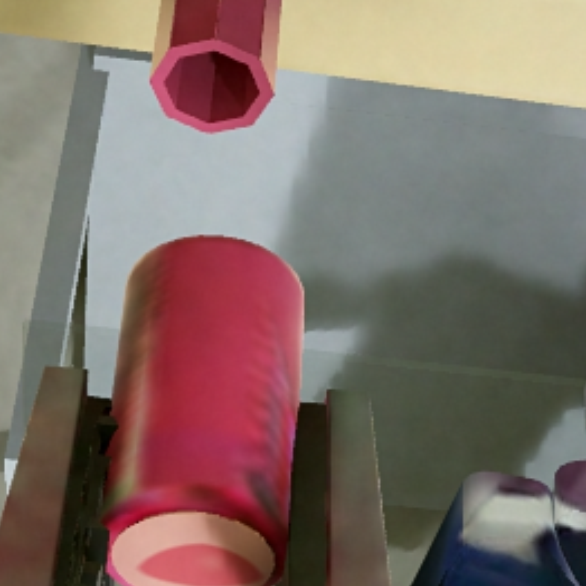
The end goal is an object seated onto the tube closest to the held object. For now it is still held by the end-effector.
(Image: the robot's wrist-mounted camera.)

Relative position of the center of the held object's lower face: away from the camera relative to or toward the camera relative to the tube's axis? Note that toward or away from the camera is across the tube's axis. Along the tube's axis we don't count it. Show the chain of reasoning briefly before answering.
Leading end at [215, 293], tube at [212, 87]
Gap along the axis ≈ 27.0 mm
Pushed straight on, it lands at [234, 103]
Its miss has a component of 12.8 px away from the camera
Scale that way ≈ 7.3 px/mm
Offset = 12.8 / 7.3 = 1.8 mm
Answer: Away
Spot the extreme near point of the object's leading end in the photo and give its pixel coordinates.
[222, 232]
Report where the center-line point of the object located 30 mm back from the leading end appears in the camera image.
[193, 558]
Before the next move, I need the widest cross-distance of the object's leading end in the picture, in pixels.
179 px
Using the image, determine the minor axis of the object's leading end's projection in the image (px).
118 px
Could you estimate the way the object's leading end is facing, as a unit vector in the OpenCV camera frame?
[0.02, -0.78, 0.62]
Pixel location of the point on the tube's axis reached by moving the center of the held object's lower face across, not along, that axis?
[190, 278]
